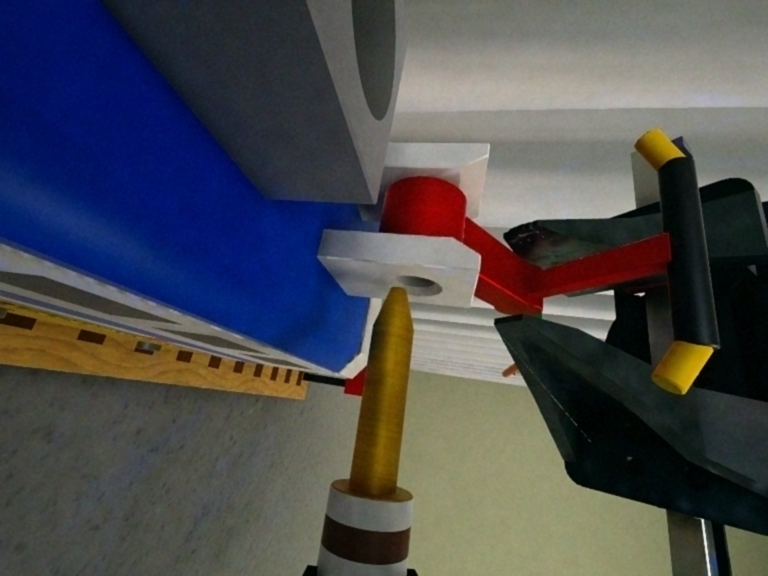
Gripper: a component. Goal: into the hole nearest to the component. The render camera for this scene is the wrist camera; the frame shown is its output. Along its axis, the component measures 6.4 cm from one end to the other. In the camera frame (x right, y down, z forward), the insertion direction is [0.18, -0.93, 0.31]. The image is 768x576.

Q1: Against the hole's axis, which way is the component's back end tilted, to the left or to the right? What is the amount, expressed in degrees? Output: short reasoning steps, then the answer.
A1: Leading end at (398, 289)
30 mm back along its center line: (376, 452)
If it were straight, that would be at (369, 450)
The difference has a component of 7.7 px to the right
At about 5.79 px/mm, that's 7.7 / 5.79 = 1.3 mm
Its back end leans asin(1.3 / 30) = 2° that way, so its leading end points to the left
Answer: 2° right

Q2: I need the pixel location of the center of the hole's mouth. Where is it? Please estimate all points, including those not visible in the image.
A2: (414, 285)

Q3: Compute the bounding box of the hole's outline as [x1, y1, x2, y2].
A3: [389, 276, 439, 294]

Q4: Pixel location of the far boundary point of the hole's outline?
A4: (412, 293)

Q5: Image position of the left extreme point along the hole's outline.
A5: (389, 281)

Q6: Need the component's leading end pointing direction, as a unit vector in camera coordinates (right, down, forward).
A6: [0.14, -0.93, 0.33]

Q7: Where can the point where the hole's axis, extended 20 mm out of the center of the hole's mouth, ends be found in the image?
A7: (397, 386)

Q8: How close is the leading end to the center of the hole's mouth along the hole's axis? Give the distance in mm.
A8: 1.4 mm

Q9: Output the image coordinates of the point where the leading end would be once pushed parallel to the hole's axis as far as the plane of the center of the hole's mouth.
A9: (399, 282)

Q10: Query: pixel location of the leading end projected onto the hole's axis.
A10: (413, 292)
